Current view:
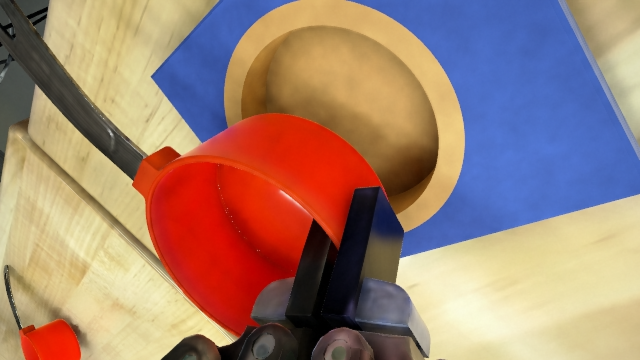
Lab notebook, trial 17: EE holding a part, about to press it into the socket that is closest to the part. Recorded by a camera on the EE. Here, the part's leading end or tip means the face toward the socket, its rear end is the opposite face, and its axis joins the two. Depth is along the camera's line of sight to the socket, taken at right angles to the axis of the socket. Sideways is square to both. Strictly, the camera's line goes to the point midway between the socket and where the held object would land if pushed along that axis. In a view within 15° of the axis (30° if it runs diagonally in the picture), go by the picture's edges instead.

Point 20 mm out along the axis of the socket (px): (303, 163)
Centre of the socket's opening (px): (330, 136)
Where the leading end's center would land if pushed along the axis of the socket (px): (313, 186)
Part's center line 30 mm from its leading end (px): (252, 257)
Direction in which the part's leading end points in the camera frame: [0.43, -0.49, 0.76]
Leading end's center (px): (298, 203)
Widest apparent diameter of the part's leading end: 197 px
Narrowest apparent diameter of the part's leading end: 141 px
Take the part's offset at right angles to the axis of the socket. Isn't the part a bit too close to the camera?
No
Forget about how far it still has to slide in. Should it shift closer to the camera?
Yes
